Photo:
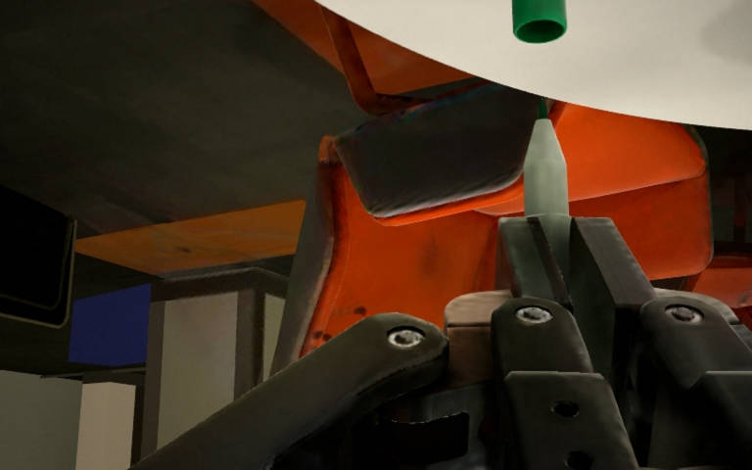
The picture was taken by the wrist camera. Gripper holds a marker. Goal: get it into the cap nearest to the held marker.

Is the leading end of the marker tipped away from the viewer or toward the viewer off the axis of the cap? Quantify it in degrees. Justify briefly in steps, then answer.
If it were straight, the marker would be seen about 66° from end-on
It's seen about 71° from end-on
Its back end leans 71 - 66 = 5° away from the viewer, so its leading end points toward the viewer
=> toward, 5 deg
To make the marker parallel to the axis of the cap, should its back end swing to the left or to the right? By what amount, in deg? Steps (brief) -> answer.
Leading end at [542, 96]
20 mm back along its center line: [545, 194]
If it were straight, that would be at [546, 192]
The difference has a component of 0.9 px to the left
At about 5.25 px/mm, that's 0.9 / 5.25 = 0.2 mm
Its back end leans asin(0.2 / 20) = 1° that way, so its leading end points to the right
=> right, 1 deg
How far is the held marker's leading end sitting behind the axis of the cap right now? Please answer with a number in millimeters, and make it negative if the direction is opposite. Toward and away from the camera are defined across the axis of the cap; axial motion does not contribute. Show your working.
Leading end at [542, 96], cap at [540, 31]
Gap along the axis ≈ 13.3 mm
Pushed straight in, it lands at [539, 36]
Its miss has a component of 4.5 px away from the viewer
Scale that way ≈ 2.36 px/mm
Offset = 4.5 / 2.36 = 1.9 mm
=> 1.9
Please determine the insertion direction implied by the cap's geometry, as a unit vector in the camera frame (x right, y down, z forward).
[0.01, -0.96, 0.27]
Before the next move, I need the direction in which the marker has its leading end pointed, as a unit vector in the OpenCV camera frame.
[0.00, -0.98, 0.18]
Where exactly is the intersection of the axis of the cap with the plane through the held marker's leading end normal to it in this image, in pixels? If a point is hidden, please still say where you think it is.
[543, 92]
